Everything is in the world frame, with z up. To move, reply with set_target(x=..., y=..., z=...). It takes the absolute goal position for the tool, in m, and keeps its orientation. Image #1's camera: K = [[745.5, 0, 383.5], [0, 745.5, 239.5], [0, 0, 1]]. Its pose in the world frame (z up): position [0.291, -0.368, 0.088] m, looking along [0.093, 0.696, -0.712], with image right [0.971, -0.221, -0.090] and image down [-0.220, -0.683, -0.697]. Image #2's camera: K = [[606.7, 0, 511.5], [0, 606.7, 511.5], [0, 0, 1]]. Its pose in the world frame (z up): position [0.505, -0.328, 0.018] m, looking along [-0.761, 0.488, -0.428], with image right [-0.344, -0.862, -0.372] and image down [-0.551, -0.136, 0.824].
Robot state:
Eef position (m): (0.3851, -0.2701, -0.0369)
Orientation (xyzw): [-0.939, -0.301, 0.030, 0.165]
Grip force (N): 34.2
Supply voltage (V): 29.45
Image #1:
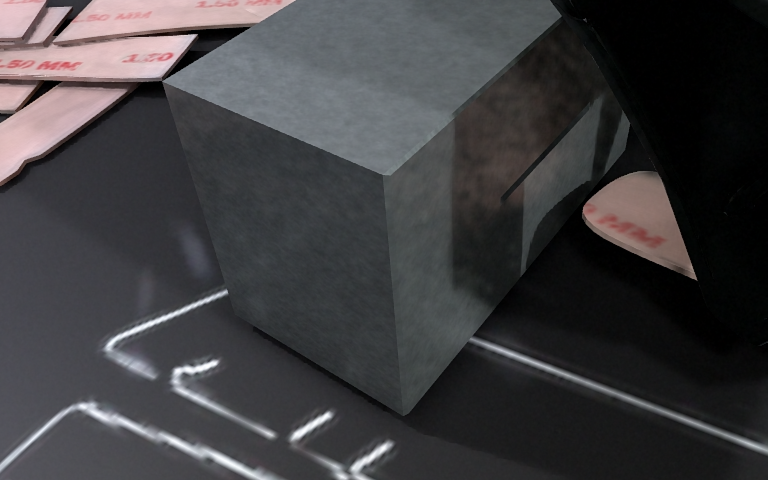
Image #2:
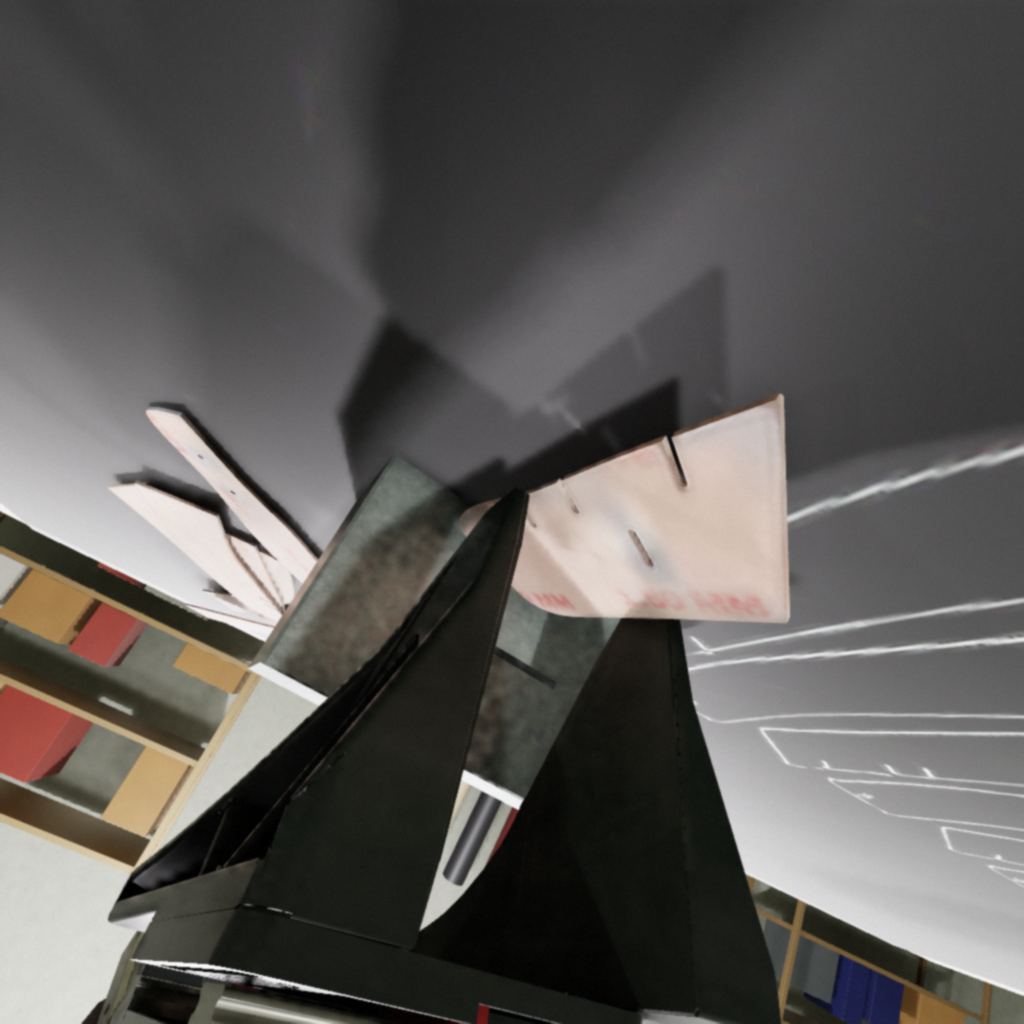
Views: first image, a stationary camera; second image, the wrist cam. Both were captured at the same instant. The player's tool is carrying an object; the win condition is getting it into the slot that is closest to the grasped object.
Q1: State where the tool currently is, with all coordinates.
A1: (0.3851, -0.2701, -0.0369)

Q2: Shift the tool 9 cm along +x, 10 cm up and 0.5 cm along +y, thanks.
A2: set_target(x=0.4751, y=-0.2651, z=0.0631)

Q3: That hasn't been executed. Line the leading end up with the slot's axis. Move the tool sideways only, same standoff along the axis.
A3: set_target(x=0.3749, y=-0.2787, z=-0.0181)
